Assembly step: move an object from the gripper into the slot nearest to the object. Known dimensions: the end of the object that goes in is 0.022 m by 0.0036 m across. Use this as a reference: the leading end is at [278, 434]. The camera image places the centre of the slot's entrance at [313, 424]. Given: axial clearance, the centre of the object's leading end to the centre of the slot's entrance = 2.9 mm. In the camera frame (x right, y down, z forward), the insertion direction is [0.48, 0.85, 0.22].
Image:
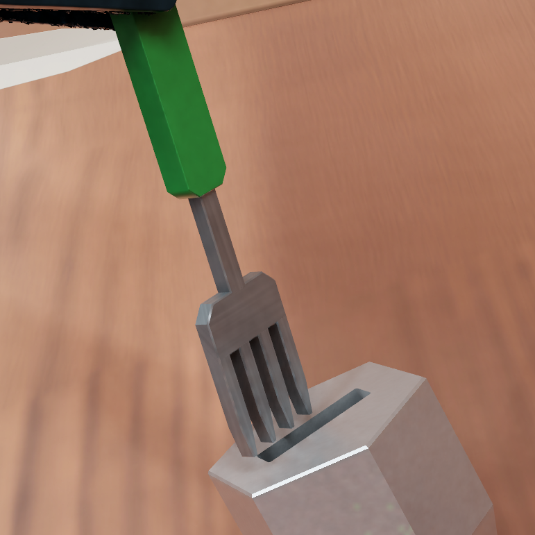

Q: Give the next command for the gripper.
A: Swing the object's back end 10.8° left, pivoting on its leading end. Roll it 26.9° clockwise, as seen from its back end. Move the object 7.2 mm right and 3.1 mm to the far side. Then push it straight in.
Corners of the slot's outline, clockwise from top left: [255, 456], [356, 387], [371, 392], [269, 462]
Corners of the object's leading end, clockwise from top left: [240, 457], [300, 412], [314, 412], [254, 458]
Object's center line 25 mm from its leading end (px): [241, 320]
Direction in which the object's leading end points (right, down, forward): [0.30, 0.92, 0.24]
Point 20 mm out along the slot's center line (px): [267, 341]
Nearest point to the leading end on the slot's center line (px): [307, 412]
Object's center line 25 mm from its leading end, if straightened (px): [219, 329]
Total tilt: 10.9°
